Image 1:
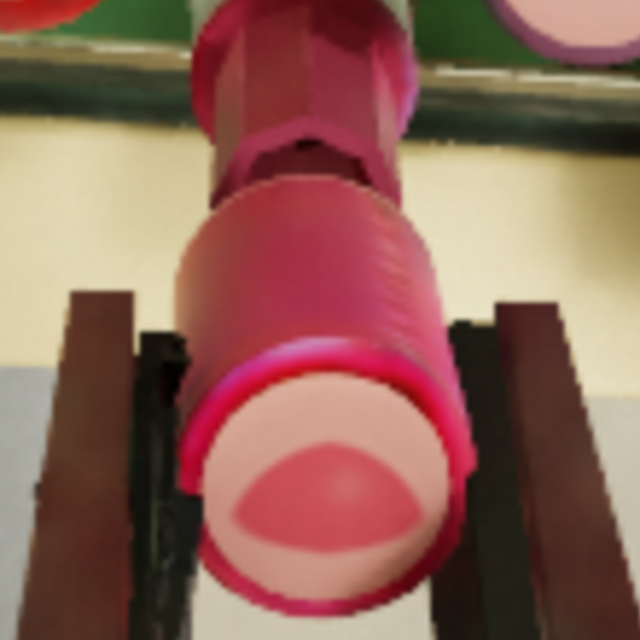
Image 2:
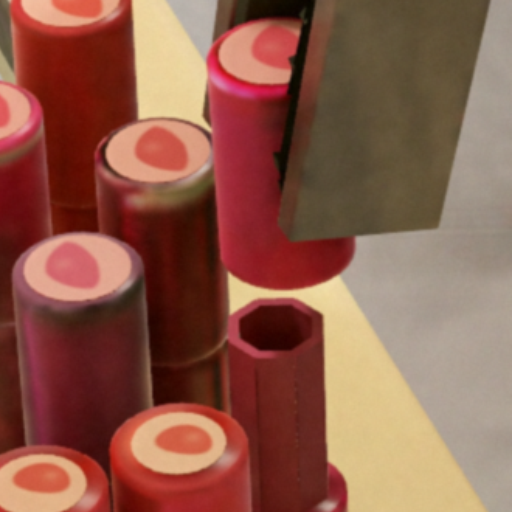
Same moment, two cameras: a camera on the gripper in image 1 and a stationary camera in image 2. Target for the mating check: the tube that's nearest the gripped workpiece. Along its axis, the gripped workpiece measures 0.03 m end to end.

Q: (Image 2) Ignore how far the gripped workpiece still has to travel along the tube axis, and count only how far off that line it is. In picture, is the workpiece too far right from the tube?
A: Yes

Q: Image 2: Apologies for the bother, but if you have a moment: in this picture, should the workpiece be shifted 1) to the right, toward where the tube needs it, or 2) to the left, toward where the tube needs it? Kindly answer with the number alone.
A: 2

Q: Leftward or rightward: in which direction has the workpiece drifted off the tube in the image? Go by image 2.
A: Rightward
